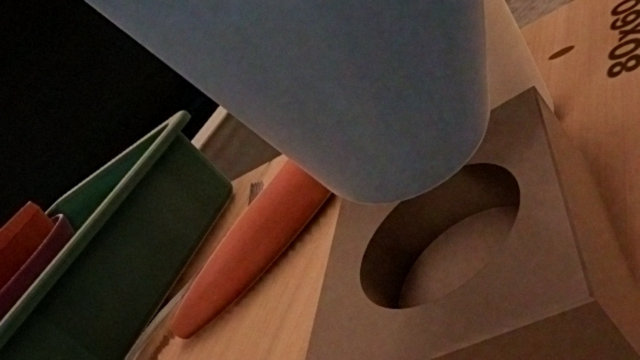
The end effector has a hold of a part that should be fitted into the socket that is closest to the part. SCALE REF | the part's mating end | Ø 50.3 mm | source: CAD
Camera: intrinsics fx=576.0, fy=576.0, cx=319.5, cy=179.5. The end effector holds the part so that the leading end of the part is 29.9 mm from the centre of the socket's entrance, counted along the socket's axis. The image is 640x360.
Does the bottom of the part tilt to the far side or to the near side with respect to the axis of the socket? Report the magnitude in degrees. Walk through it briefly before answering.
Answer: If it were straight, the part would be seen about 67° from end-on
It's seen about 52° from end-on
Its upper end leans 67 - 52 = 15° to the near side, so its bottom points to the far side
=> Far side, 15°
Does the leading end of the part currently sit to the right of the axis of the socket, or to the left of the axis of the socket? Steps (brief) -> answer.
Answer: Bottom at [403, 139], socket at [433, 231]
Gap along the axis ≈ 29.9 mm
Pushed straight in, it lands at [472, 221]
Its miss has a component of 35.4 px right
Scale that way ≈ 3.82 px/mm
Offset = 35.4 / 3.82 = 9.3 mm
=> Right
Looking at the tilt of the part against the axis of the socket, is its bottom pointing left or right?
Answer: Left
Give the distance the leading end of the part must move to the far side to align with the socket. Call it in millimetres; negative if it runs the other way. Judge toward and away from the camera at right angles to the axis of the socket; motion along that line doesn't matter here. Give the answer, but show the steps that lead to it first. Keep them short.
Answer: Bottom at [403, 139], socket at [433, 231]
Gap along the axis ≈ 29.9 mm
Pushed straight in, it lands at [472, 221]
Its miss has a component of 16.7 px to the near side
Scale that way ≈ 2.1 px/mm
Offset = 16.7 / 2.1 = 8.0 mm
=> 8.0
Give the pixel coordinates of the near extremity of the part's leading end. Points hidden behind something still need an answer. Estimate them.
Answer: [442, 187]
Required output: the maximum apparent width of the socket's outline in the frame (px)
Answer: 191 px
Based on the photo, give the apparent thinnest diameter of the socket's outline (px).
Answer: 103 px
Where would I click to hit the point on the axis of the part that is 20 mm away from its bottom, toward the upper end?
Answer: [368, 75]
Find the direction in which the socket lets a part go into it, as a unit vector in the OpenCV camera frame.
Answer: [0.64, 0.68, 0.35]
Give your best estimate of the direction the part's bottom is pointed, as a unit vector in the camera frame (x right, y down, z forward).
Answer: [0.46, 0.64, 0.61]
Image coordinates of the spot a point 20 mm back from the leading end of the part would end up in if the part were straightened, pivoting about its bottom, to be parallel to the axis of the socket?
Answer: [350, 76]
